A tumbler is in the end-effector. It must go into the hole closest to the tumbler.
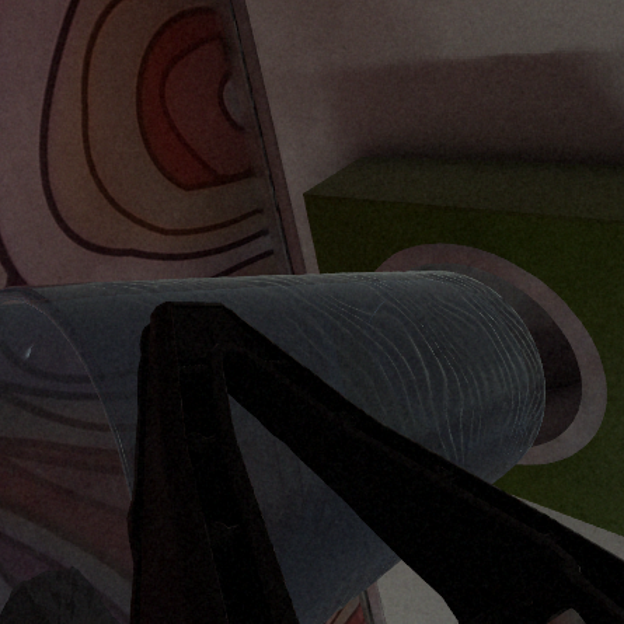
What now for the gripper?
Tilt the tumbler's tail end 16° right and 17° away from the camera, pivoting on its leading end. Move the tumbler 3.1 mm right and 2.0 mm away from the camera. Then push it straight in.
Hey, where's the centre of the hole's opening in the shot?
(469, 358)
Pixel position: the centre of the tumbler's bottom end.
(446, 372)
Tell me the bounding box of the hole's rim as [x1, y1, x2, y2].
[377, 263, 581, 447]
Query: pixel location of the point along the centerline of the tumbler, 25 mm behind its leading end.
(402, 388)
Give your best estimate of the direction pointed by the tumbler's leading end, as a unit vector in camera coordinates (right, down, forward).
[0.69, -0.02, 0.72]
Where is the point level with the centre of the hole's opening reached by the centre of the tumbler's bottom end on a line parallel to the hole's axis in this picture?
(464, 349)
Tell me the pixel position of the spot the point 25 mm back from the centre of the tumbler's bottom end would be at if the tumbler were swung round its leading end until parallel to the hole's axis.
(408, 419)
